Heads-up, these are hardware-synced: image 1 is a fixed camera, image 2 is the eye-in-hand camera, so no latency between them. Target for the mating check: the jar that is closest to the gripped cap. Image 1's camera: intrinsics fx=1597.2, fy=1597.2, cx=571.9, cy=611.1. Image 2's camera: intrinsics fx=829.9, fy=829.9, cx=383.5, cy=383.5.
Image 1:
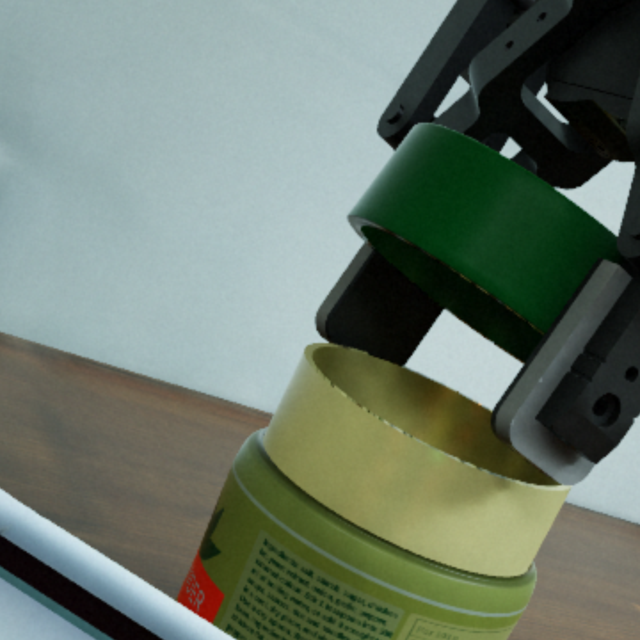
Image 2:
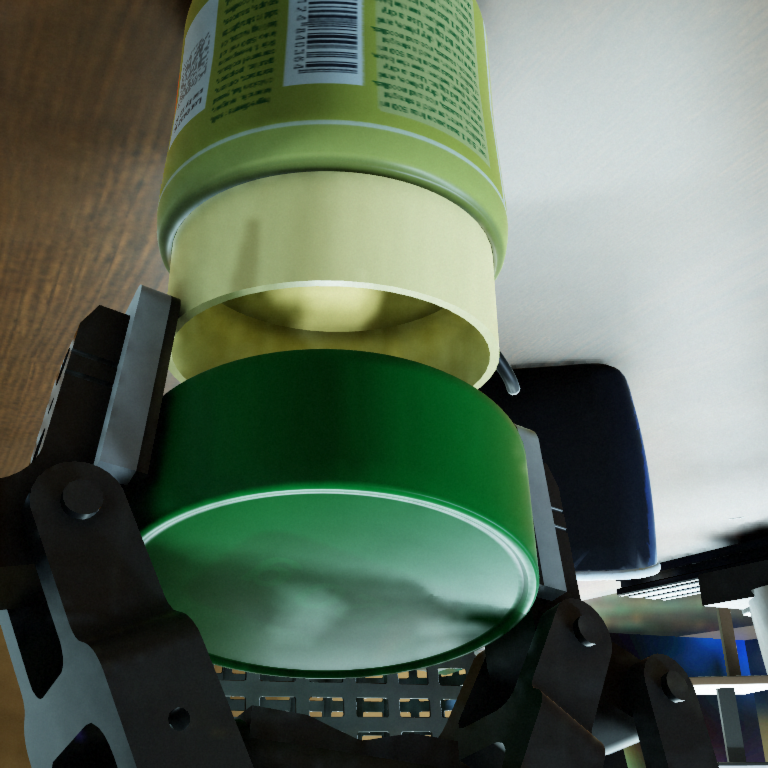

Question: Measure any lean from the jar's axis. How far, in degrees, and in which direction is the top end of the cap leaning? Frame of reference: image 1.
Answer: 8° to the right
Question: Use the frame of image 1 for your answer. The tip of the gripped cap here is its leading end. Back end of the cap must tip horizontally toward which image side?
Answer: Left
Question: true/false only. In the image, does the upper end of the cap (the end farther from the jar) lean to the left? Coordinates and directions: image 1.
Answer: false
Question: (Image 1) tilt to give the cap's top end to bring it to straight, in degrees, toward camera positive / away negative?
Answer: +15°
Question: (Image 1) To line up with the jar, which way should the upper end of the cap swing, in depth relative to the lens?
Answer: Toward the lens
